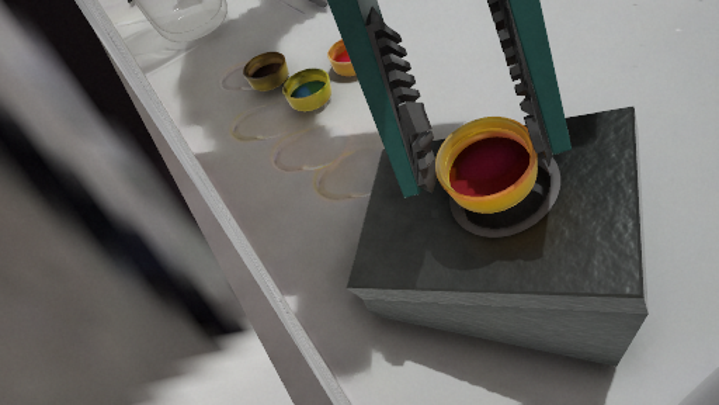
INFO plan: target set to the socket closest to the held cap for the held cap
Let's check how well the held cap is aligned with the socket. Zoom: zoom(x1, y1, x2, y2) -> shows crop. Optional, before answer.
zoom(430, 70, 620, 260)
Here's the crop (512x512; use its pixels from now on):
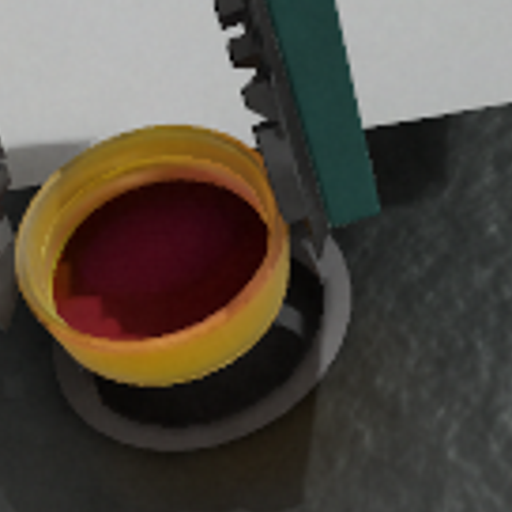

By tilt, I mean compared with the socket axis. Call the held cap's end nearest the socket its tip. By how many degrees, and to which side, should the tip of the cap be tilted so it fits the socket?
5° to the right

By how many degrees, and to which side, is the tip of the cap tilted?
5° to the left

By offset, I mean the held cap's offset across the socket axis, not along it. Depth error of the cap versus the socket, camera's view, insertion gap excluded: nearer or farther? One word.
nearer

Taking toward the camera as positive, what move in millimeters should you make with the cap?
-2.1 mm
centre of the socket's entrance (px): x=192, y=316
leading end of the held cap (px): x=165, y=285
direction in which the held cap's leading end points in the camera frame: [0.44, 0.47, 0.76]
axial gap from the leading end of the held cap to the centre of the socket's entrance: 9.8 mm
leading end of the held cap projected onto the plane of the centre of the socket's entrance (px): x=194, y=332
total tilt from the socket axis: 7°
